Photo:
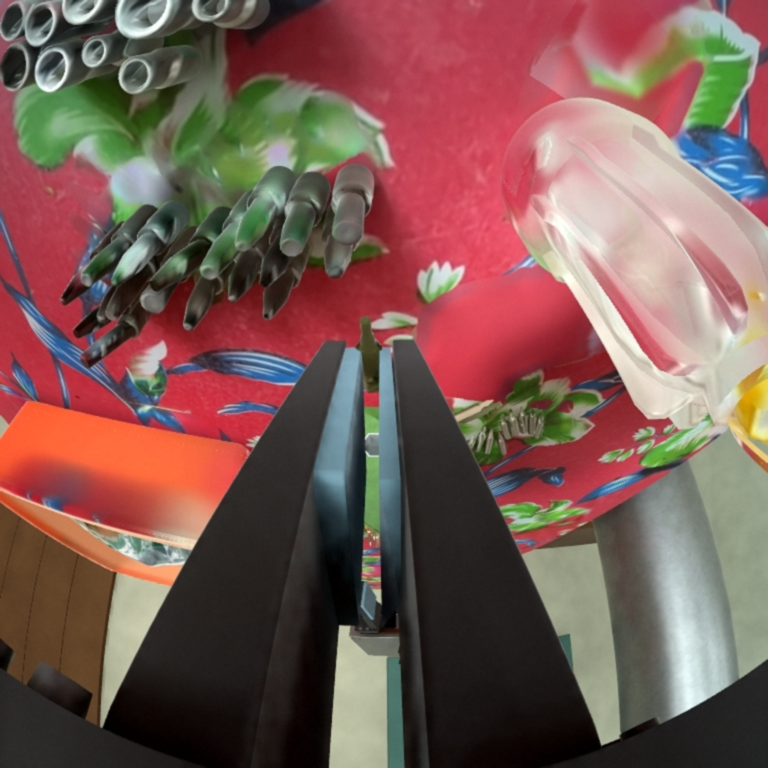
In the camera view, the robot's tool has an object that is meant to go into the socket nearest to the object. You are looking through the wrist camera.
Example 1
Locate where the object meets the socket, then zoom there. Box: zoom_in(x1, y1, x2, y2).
zoom_in(280, 270, 490, 480)
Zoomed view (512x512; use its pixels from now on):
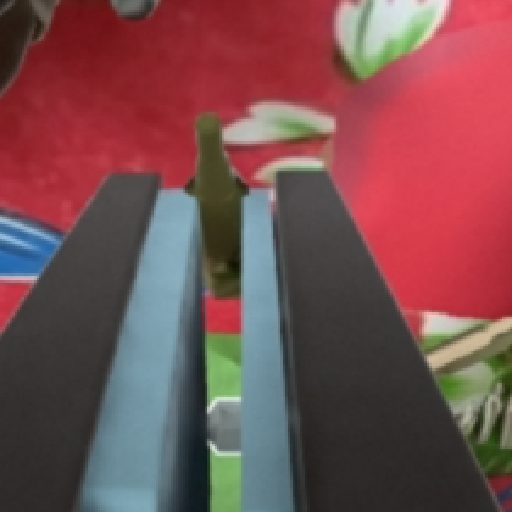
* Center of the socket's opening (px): (235, 426)
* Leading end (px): (228, 282)
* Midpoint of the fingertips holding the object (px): (221, 351)
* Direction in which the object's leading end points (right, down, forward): [0.03, 0.42, 0.90]
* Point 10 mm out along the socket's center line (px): (231, 405)
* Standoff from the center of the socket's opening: 56.1 mm
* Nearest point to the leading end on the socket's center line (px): (202, 252)
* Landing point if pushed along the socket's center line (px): (252, 446)

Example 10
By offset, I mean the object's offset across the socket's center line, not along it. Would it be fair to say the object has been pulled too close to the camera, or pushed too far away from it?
pulled

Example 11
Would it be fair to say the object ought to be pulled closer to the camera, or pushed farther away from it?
pushed

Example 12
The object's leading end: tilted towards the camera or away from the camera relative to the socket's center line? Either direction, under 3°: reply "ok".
ok

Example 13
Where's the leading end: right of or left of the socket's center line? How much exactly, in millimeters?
Right, 1.8 mm

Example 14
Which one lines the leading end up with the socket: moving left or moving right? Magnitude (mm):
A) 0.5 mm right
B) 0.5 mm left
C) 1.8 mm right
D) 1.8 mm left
D
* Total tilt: 0°
